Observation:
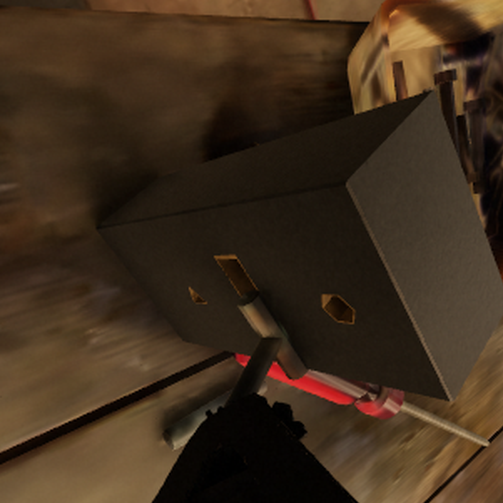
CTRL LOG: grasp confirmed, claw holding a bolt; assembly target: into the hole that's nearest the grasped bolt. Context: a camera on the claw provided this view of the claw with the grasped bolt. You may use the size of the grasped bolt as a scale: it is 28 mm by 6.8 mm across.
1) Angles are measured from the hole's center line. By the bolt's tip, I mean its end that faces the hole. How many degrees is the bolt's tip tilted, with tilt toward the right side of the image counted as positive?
-9°

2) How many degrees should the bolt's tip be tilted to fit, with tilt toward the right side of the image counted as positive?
9°

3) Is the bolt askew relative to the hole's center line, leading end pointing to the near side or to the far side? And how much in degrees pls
14 degrees to the far side

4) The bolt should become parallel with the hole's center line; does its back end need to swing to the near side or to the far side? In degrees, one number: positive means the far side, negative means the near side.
14

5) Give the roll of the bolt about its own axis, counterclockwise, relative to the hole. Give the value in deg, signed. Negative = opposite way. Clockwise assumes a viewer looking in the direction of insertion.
0

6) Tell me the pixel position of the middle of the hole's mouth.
(254, 302)

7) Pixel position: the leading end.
(278, 327)

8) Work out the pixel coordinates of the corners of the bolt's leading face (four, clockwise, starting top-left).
(245, 290), (261, 287), (309, 362), (294, 363)

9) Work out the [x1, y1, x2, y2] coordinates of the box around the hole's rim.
[216, 259, 291, 343]

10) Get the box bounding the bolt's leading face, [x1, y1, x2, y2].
[245, 287, 309, 363]

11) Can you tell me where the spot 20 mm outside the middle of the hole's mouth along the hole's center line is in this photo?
(208, 353)

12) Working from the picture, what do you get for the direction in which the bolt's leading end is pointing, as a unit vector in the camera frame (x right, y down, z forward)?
[0.40, -0.65, 0.65]

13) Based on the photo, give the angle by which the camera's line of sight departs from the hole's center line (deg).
64

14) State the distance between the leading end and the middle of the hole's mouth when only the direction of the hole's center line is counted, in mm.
1.5

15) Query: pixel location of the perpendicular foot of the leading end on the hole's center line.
(251, 305)
